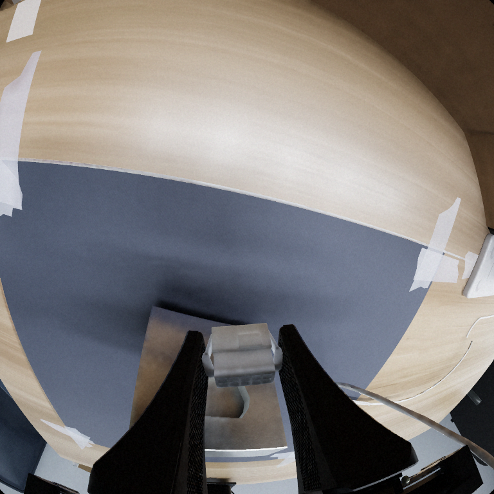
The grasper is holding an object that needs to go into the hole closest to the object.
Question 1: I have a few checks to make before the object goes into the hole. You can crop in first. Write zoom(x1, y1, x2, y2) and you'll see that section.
zoom(150, 290, 300, 440)
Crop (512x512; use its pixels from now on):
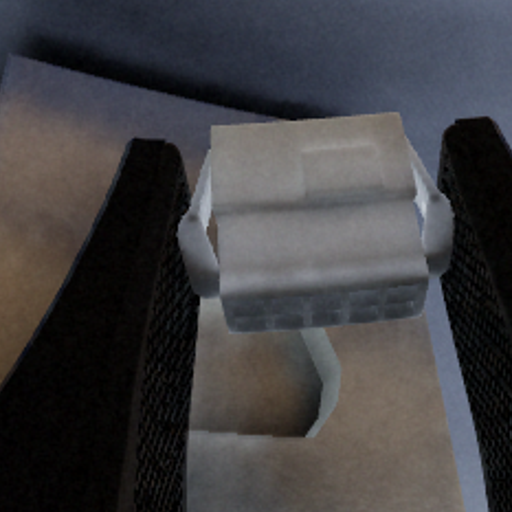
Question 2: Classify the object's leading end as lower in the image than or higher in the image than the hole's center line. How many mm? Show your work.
Leading end at (316, 248), hole at (228, 347)
Gap along the axis ≈ 34.4 mm
Pushed straight in, it lands at (228, 348)
Its miss has a component of 0.7 px toward the bottom of the picture
Scale that way ≈ 5.53 px/mm
Offset = 0.7 / 5.53 = 0.1 mm
Answer: 0.1 mm lower
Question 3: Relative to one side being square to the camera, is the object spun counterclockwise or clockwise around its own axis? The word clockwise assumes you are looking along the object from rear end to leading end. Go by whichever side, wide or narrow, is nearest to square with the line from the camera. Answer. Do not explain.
counterclockwise
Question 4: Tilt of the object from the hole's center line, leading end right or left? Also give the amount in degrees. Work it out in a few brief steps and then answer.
Leading end at (316, 248)
10 mm back along its center line: (315, 204)
If it were straight, that would be at (350, 207)
The difference has a component of 33.0 px left
At about 8.14 px/mm, that's 33.0 / 8.14 = 4.1 mm
Its rear end leans asin(4.1 / 10) = 24° that way, so its leading end points right
Answer: 24° right
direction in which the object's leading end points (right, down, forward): [0.00, 0.85, 0.52]
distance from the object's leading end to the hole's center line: 0.1 mm
